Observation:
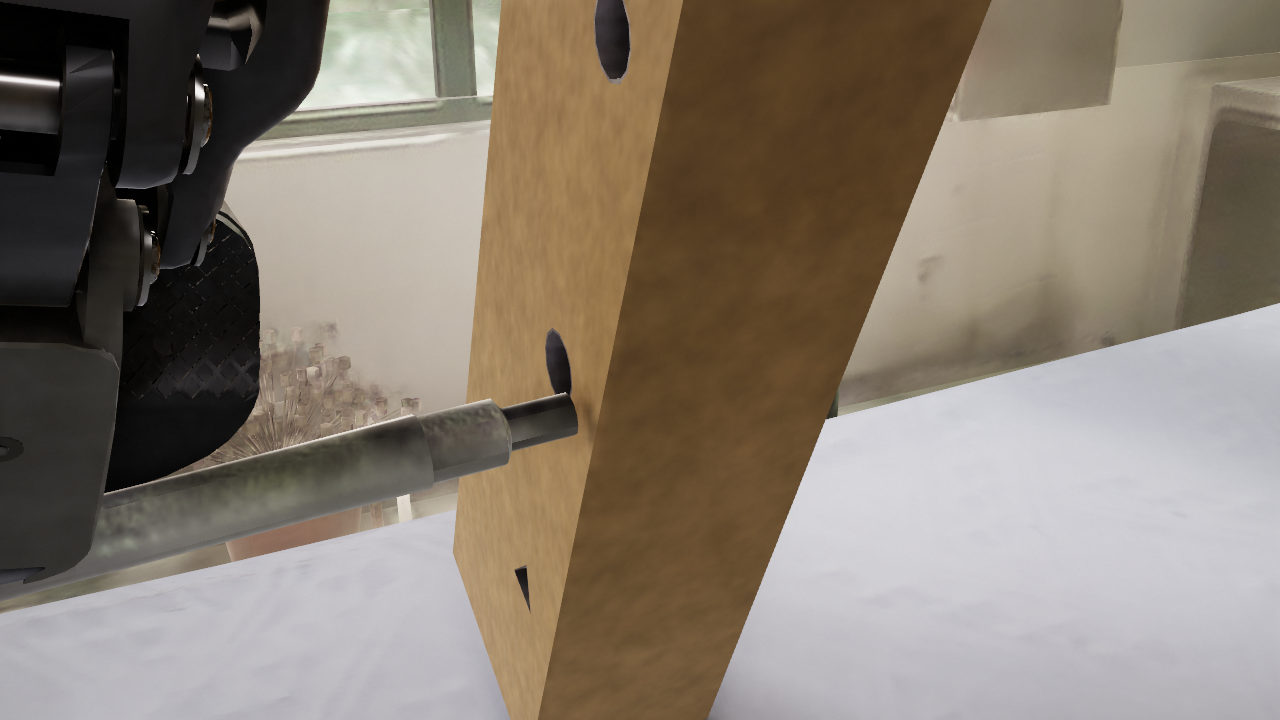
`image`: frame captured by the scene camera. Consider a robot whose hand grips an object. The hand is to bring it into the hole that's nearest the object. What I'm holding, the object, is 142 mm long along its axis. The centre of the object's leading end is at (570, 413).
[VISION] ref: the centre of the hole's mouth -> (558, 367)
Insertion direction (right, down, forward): [0.92, -0.17, 0.36]
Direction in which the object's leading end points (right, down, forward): [0.91, -0.22, 0.35]
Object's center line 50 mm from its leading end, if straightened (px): (184, 488)
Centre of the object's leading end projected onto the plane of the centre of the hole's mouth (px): (583, 411)
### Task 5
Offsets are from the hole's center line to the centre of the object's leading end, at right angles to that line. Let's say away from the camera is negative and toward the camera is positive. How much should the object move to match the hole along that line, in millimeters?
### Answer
-7.4 mm
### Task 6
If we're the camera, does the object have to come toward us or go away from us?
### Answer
away from us
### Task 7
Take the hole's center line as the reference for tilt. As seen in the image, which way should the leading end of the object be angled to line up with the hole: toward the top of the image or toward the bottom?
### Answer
bottom
